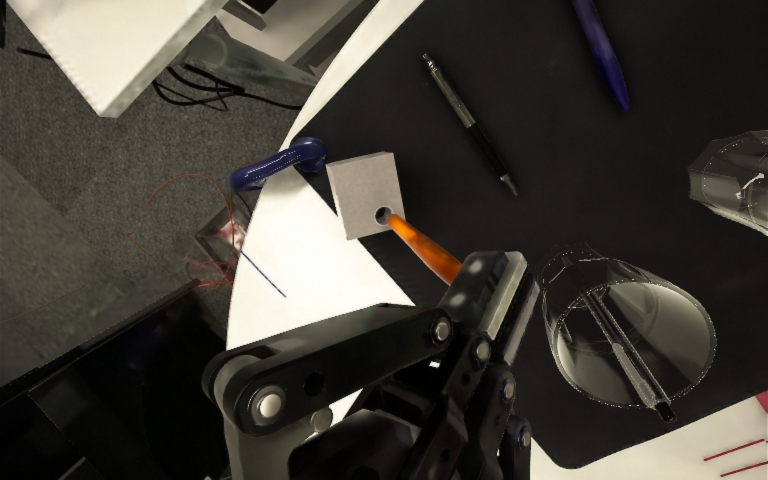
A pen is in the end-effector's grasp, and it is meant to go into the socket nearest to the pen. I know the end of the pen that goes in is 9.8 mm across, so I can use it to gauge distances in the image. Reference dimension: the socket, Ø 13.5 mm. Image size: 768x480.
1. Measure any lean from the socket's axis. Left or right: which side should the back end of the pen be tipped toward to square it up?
Left

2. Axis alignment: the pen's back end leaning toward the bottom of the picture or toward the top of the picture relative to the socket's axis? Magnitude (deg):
down, 4 degrees

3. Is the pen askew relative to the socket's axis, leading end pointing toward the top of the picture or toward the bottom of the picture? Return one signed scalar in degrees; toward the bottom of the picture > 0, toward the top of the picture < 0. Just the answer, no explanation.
-4

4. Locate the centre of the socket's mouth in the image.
(384, 215)

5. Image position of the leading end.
(386, 214)

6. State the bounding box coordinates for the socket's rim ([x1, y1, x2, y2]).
[375, 206, 393, 224]

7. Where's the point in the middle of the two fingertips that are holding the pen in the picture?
(508, 269)

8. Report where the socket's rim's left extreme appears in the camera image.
(375, 216)

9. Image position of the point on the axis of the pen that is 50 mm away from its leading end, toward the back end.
(410, 234)

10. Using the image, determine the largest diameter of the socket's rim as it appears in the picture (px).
18 px

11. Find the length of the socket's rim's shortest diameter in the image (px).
17 px

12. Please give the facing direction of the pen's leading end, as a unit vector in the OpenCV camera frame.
[-0.28, -0.31, 0.91]

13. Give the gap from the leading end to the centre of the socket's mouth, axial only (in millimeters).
3 mm

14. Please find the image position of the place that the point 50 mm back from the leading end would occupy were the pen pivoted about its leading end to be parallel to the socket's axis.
(406, 229)

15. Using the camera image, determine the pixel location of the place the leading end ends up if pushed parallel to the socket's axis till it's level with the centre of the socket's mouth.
(385, 213)

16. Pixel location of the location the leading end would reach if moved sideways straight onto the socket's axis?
(385, 216)
